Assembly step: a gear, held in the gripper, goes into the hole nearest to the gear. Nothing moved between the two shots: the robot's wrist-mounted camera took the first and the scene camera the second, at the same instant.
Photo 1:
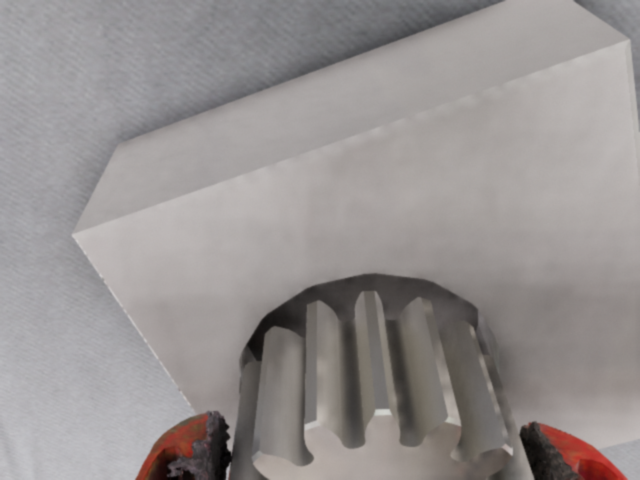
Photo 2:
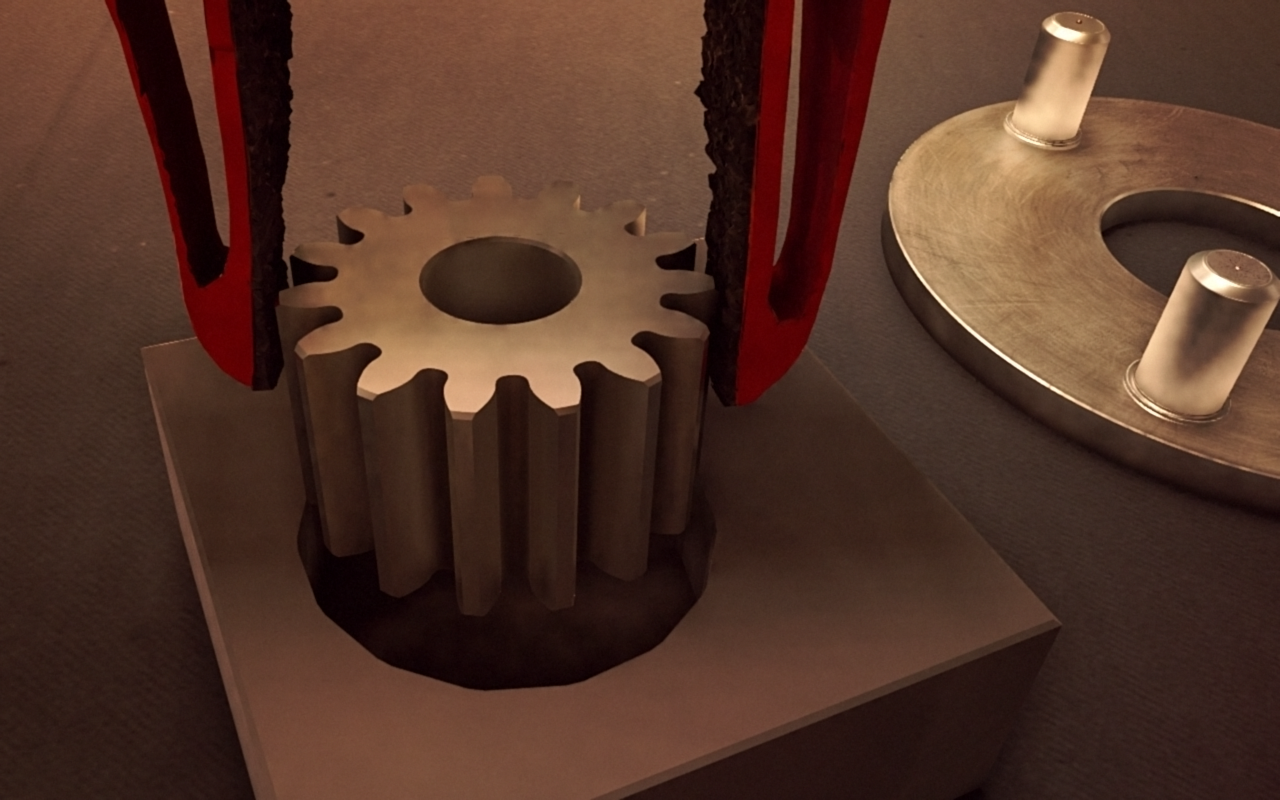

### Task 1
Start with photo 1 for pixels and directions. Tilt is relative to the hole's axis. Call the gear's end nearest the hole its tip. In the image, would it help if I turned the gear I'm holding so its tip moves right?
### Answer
No
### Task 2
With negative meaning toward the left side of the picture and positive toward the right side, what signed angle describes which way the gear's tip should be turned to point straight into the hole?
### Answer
-1.7°
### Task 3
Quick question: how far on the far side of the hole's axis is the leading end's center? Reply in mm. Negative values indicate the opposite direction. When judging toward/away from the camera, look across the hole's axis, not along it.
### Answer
-2.2
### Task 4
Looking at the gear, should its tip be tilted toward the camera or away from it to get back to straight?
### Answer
toward
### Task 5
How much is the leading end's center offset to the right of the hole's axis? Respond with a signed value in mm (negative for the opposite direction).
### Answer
-0.4
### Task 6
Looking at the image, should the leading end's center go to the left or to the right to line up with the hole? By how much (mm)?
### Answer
right, 0.4 mm
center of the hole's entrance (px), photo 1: (369, 379)
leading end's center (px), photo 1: (368, 392)
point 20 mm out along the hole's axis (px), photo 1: (382, 475)
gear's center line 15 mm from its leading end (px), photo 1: (375, 465)
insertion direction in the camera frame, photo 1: [-0.04, -0.55, 0.84]
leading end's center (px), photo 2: (505, 471)
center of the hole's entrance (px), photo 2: (511, 518)
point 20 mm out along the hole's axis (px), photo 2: (515, 380)
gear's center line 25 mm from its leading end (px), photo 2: (501, 279)
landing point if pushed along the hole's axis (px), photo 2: (504, 504)
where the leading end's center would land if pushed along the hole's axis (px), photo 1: (365, 370)
